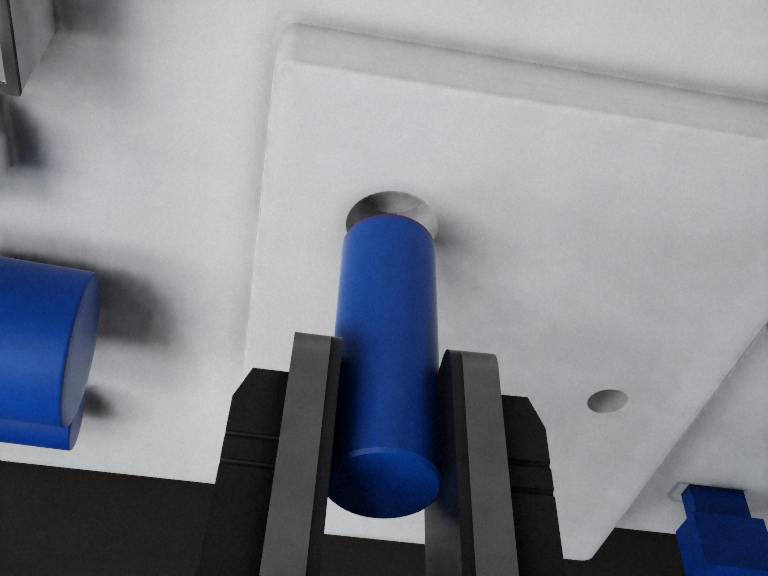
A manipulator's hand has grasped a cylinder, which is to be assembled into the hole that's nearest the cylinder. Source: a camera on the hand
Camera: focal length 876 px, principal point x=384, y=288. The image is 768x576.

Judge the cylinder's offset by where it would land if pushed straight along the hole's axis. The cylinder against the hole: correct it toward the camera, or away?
away

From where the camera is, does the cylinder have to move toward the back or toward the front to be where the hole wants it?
back

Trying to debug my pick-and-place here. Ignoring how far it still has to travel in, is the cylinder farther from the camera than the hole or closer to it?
Closer

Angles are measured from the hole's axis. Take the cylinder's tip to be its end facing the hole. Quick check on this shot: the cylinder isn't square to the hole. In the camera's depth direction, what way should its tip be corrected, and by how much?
Toward the camera, 3°

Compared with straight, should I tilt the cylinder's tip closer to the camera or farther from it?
Closer to the camera.

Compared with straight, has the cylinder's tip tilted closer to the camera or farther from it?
Farther from the camera.
